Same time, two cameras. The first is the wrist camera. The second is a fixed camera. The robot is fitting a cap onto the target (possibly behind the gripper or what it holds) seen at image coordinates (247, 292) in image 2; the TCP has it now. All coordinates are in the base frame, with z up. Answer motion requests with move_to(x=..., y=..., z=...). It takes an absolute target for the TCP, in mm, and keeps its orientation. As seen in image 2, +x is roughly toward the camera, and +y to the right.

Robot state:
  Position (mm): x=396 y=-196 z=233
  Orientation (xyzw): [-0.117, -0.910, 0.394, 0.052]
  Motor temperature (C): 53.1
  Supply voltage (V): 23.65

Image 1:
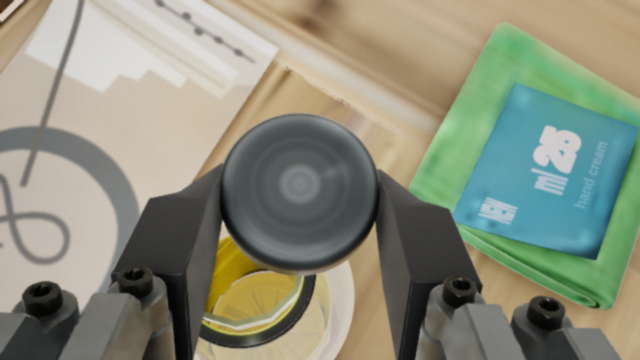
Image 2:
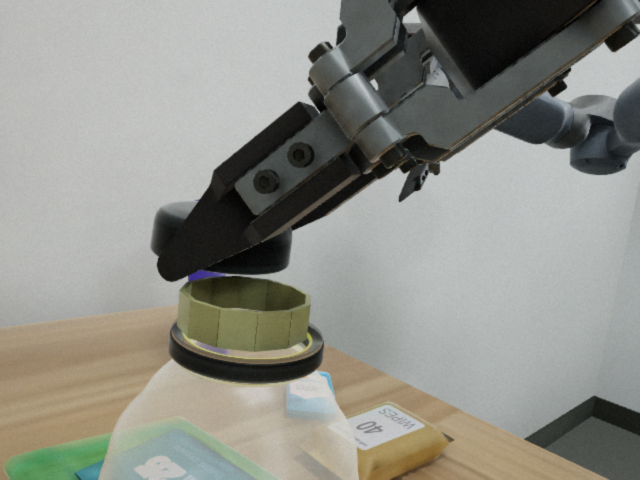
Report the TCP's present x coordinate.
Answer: 396 mm
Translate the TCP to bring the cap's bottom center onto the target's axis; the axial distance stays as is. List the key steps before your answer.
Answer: Now at x=396 y=-196 z=233
Move by x=18 y=11 z=0
x: 396 + 18 = 414
y: -196 + 11 = -185
z: 233 + 0 = 233
Answer: move_to(x=414, y=-185, z=233)
